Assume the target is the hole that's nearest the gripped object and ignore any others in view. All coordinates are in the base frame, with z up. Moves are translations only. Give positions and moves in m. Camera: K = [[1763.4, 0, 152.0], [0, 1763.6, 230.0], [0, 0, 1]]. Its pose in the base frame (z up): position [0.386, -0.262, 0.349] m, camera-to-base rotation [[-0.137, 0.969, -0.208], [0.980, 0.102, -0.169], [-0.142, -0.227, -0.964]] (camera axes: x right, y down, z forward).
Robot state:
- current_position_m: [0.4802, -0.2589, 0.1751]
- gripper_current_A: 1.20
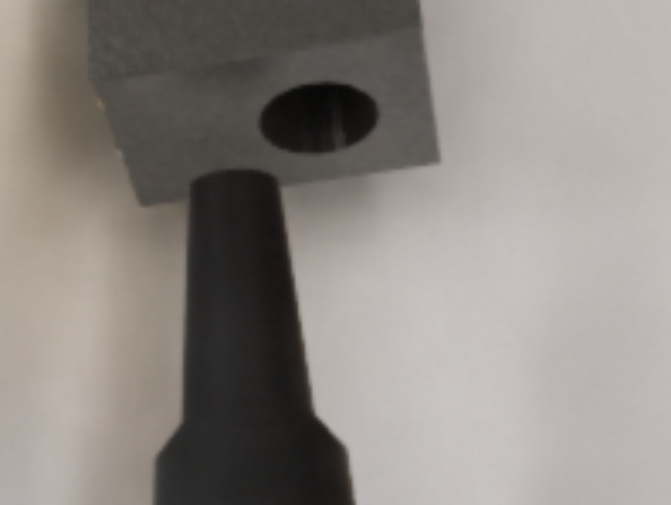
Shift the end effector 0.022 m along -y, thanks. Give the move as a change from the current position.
[0.0000, -0.0220, 0.0000]
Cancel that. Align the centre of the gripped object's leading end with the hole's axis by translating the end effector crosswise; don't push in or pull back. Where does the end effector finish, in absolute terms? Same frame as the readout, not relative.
[0.4793, -0.2491, 0.1714]
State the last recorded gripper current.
1.20 A
